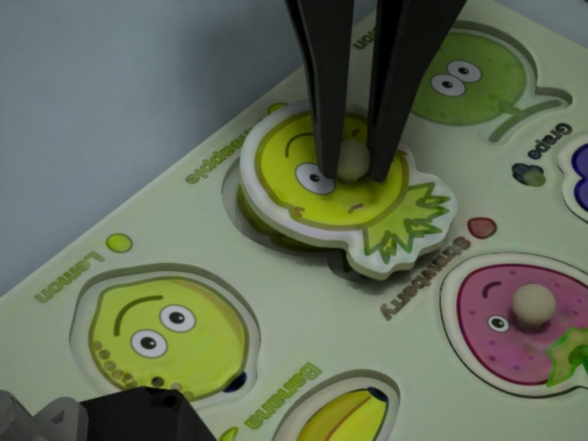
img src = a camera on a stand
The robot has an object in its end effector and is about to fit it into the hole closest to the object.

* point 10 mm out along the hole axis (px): [330, 179]
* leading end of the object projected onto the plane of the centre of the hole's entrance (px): [343, 217]
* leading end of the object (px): [346, 188]
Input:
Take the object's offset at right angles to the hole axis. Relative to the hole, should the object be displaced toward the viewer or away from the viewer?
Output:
Away from the viewer
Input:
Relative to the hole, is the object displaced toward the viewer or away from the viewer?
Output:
Toward the viewer
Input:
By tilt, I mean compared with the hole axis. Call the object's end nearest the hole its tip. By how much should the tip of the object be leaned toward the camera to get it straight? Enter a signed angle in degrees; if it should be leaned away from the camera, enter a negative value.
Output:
6°
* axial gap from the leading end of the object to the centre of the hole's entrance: 12.7 mm
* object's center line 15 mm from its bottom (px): [355, 156]
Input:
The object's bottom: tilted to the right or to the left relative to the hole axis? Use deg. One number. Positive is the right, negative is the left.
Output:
-6
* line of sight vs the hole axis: 43 deg
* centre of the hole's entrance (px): [328, 202]
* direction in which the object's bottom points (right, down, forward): [-0.13, 0.58, 0.80]
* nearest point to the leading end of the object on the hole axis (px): [330, 173]
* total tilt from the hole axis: 8 deg
